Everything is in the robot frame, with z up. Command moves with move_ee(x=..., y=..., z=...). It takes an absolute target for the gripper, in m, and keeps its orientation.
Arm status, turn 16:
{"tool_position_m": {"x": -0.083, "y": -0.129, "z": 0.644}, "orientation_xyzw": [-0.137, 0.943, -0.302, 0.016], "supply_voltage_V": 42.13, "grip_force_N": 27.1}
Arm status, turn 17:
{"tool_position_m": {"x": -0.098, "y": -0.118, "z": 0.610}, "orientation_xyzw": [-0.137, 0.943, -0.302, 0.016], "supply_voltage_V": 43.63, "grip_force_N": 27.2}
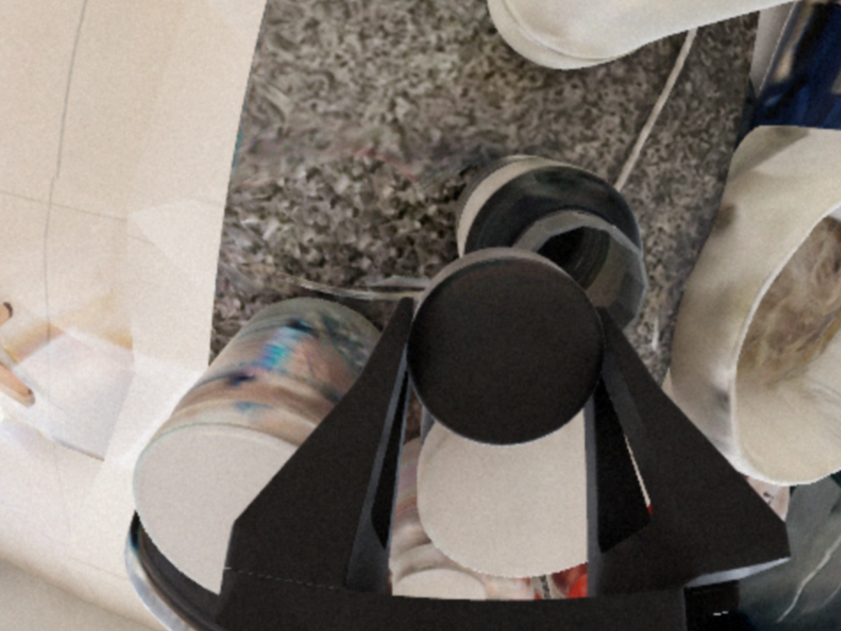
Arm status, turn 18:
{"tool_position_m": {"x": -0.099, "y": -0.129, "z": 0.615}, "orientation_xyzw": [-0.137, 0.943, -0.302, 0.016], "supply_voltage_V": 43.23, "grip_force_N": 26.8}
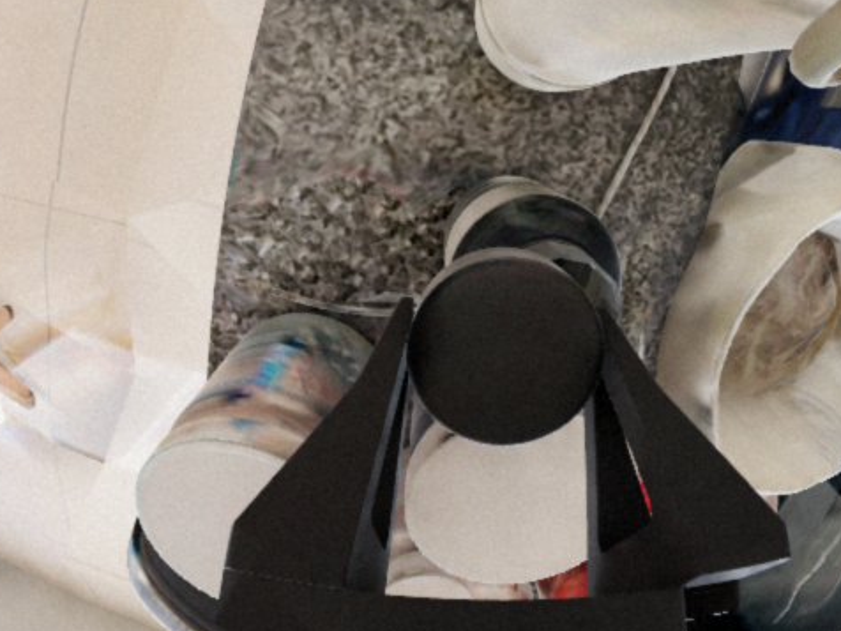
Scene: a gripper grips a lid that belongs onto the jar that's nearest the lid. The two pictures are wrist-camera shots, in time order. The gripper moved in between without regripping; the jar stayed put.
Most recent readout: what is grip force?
26.8 N

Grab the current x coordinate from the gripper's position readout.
-0.099 m

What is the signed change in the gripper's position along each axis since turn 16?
{"x": -0.016, "y": 0.000, "z": -0.029}
